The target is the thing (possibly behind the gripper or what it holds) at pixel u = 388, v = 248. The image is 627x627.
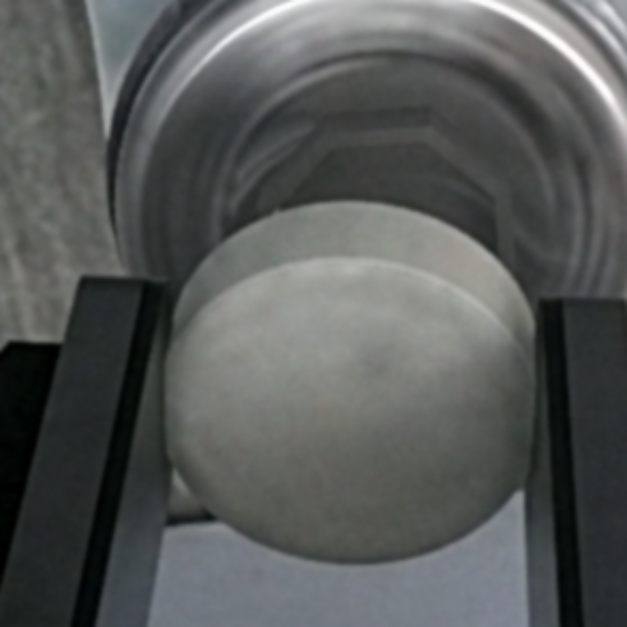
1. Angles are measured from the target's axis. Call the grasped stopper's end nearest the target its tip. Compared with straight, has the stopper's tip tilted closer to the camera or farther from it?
Closer to the camera.

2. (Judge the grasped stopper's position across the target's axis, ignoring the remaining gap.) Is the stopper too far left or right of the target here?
left
